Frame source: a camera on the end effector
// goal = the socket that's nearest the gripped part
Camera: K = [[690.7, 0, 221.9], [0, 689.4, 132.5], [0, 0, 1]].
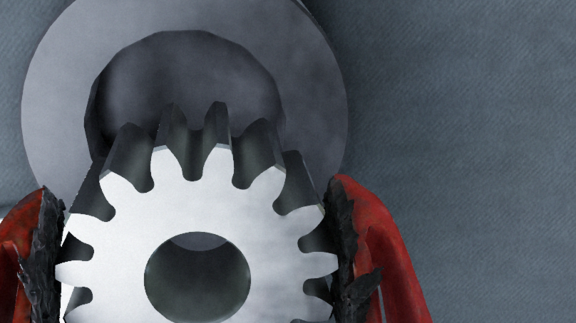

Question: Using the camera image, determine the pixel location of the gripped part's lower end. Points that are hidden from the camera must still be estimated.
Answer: (199, 212)
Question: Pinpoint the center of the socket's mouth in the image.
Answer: (185, 128)
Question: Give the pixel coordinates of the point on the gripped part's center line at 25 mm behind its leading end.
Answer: (197, 280)
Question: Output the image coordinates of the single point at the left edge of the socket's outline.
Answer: (83, 122)
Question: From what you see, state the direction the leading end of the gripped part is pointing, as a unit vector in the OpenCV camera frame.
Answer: [-0.02, -0.29, 0.96]
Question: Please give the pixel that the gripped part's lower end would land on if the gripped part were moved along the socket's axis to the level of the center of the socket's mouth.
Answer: (201, 156)
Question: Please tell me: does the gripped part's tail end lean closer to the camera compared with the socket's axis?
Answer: Yes
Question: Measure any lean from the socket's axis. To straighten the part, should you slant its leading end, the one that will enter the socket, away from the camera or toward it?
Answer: toward
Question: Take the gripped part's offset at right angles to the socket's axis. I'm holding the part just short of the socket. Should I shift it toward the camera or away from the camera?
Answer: I should shift it toward the camera.
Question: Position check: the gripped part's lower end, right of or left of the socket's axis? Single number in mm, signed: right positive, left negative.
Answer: 3.8
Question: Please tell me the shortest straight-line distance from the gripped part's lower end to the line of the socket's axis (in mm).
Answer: 7.3 mm
